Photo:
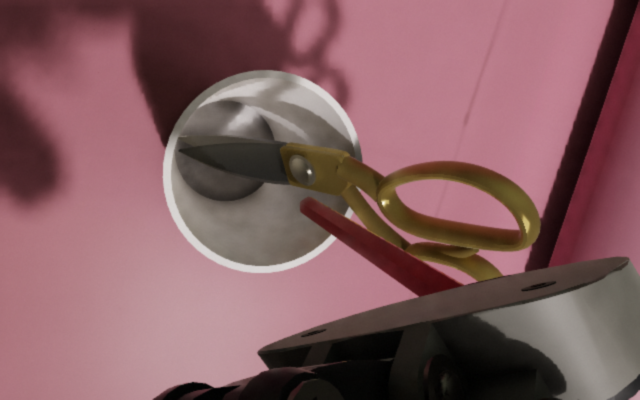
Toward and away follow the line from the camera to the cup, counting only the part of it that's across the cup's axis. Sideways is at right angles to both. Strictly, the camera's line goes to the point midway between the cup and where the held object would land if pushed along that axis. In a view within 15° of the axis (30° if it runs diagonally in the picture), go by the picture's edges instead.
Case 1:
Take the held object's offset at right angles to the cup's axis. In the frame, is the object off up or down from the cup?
down
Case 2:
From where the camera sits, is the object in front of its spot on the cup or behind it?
behind
